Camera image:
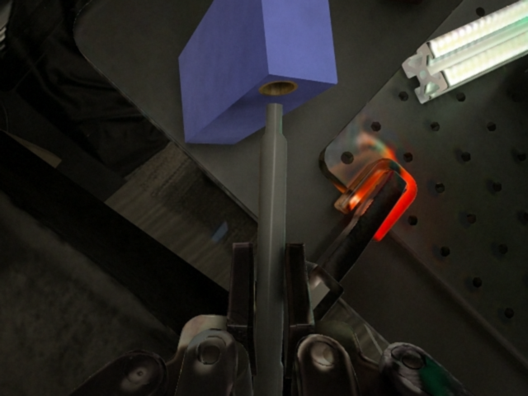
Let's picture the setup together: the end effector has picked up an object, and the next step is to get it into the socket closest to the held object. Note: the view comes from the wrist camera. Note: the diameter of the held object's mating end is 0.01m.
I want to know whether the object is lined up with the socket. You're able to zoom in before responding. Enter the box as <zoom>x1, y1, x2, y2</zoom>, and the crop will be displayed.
<zoom>210, 60, 370, 220</zoom>
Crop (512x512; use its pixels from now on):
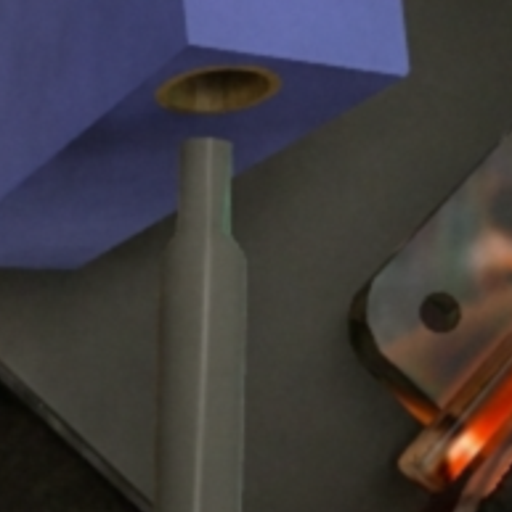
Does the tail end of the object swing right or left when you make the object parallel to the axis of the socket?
right
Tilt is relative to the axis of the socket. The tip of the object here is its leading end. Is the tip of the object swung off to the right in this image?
Yes.
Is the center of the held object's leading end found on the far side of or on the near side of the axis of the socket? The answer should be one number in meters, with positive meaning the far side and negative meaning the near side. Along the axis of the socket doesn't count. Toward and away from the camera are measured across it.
+0.0038
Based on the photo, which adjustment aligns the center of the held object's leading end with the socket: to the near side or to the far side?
near side
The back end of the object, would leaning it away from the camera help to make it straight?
No
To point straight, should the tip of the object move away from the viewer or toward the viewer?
away
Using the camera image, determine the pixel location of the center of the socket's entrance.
(218, 90)
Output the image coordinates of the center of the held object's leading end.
(205, 144)
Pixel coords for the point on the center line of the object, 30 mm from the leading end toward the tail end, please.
(199, 407)
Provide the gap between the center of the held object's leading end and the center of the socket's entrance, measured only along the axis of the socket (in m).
0.0046 m
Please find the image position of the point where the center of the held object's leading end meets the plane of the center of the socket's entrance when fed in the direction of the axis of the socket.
(201, 105)
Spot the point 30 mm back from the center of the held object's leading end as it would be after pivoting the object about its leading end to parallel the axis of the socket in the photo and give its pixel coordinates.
(231, 405)
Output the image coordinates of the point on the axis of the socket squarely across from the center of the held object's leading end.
(222, 131)
